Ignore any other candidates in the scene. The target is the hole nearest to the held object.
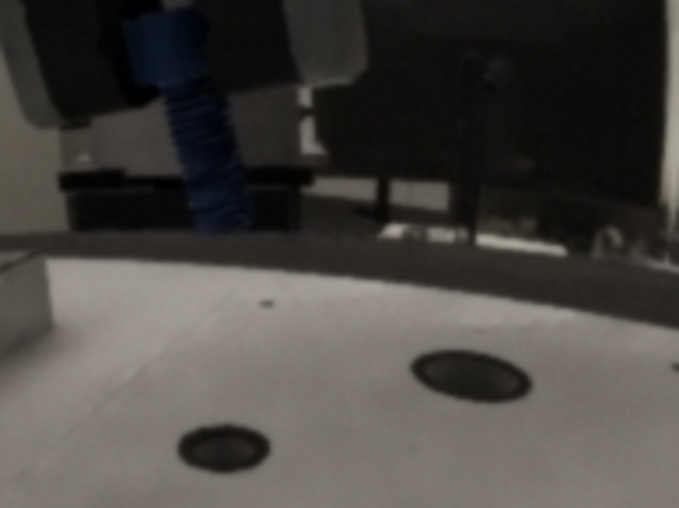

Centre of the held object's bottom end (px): (225, 225)
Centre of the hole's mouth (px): (223, 447)
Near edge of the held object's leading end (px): (226, 235)
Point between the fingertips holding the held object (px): (200, 103)
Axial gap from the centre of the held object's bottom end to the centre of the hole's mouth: 28.8 mm
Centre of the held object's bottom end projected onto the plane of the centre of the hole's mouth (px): (231, 421)
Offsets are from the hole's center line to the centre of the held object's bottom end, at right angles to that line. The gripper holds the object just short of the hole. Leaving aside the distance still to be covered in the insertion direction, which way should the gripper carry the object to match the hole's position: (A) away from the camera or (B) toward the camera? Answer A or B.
B
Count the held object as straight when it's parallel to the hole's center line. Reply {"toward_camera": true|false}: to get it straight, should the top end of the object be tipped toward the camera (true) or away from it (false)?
{"toward_camera": false}
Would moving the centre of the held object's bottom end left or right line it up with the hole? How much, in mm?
1.2 mm left
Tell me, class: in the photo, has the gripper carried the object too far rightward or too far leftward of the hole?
It has carried it too far rightward.
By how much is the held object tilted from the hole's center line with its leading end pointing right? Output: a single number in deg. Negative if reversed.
10
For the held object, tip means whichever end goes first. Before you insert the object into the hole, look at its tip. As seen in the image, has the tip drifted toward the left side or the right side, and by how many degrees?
The right side, 10 degrees
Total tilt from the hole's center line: 12°
